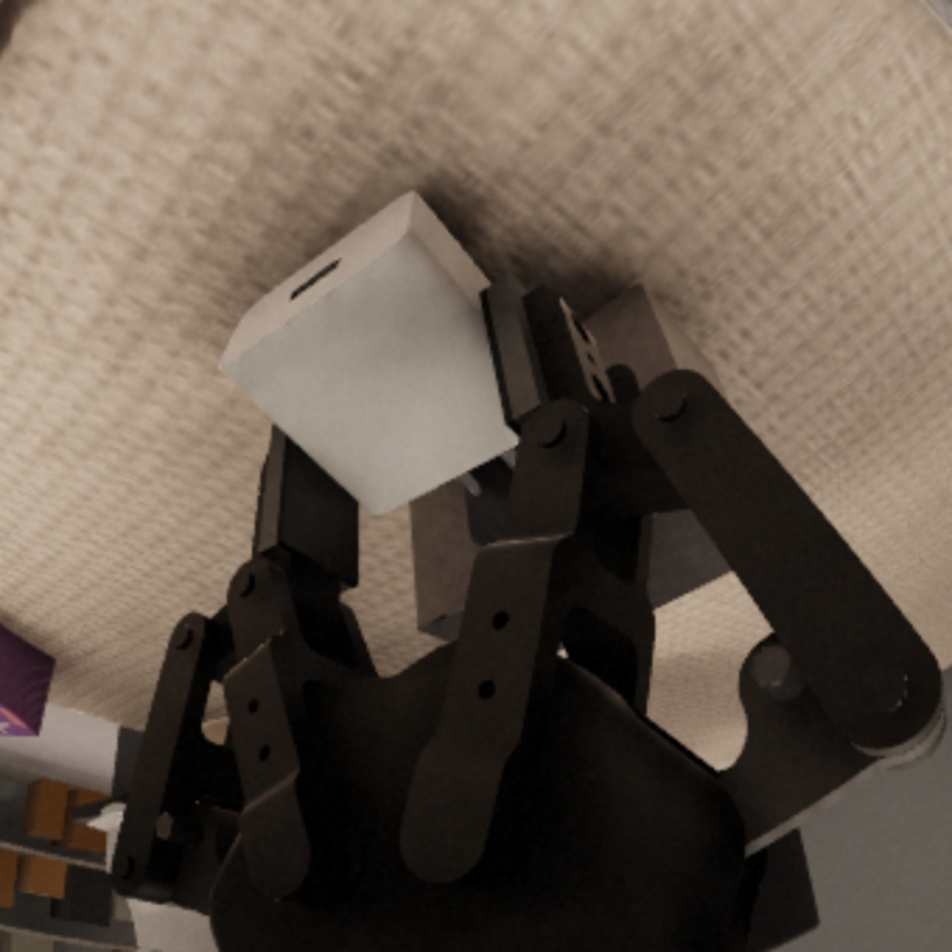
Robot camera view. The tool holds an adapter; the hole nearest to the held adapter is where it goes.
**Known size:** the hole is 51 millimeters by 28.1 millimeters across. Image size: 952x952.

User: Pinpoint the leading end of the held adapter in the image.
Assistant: (500, 482)

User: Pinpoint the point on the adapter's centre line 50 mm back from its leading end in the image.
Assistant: (361, 332)

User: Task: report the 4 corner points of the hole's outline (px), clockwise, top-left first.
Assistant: (460, 459), (627, 355), (661, 451), (472, 554)

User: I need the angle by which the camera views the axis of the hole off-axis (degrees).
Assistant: 44°

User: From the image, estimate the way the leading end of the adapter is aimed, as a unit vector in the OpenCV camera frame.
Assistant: [0.62, 0.69, 0.36]

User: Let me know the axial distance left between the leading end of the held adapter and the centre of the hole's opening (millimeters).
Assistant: 2.9 mm

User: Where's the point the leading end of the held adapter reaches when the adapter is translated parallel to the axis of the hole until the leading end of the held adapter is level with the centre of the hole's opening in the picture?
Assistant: (508, 487)

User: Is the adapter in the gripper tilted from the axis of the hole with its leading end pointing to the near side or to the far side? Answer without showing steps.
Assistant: near side

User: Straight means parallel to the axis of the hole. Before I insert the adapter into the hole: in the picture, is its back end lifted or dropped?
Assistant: Lifted

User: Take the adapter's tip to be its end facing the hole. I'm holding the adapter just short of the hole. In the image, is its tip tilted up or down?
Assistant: Down

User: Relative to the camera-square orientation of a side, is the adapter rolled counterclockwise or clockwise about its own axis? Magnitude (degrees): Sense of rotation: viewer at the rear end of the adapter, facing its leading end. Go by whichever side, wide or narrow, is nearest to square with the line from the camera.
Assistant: clockwise, 27°

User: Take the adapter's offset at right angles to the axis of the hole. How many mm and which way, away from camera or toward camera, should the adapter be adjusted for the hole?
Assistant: 6.1 mm toward the camera.

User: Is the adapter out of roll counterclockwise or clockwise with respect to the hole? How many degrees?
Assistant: counterclockwise, 2°
